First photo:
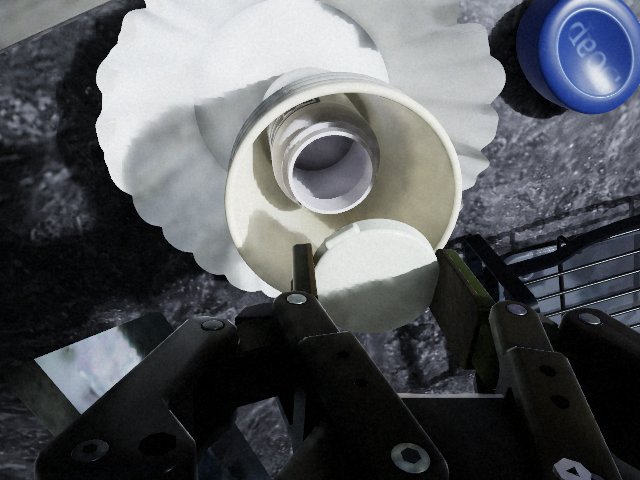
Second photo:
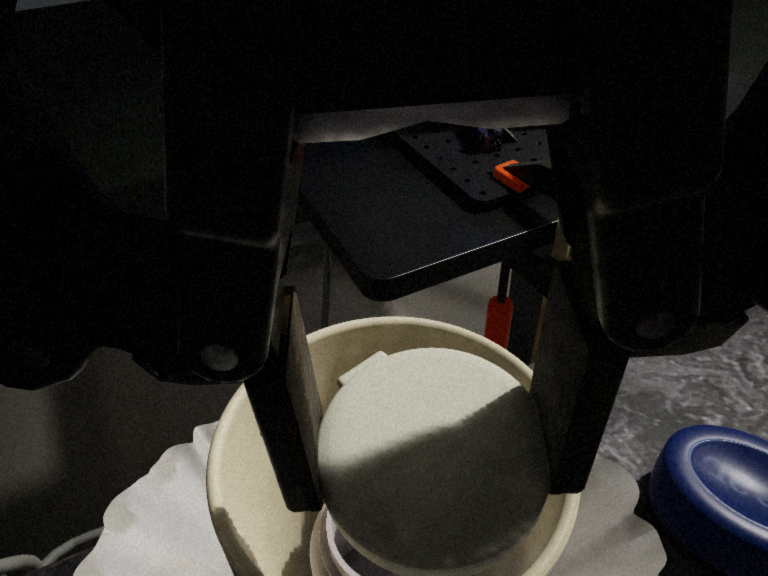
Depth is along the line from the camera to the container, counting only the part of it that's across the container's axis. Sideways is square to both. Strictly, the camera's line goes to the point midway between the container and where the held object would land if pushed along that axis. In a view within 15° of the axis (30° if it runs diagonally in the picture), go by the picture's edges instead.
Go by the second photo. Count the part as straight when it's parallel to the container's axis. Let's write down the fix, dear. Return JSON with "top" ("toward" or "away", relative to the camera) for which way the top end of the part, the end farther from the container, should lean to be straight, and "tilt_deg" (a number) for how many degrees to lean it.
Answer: {"top": "away", "tilt_deg": 7}
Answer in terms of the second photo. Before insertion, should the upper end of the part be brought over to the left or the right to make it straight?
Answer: right
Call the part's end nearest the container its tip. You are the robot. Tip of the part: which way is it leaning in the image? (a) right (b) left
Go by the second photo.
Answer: a
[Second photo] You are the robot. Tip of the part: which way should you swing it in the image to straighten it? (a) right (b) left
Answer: b
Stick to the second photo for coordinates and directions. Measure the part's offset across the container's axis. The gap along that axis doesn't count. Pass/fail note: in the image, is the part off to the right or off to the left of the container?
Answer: Off to the right
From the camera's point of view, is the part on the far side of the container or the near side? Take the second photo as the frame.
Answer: The near side
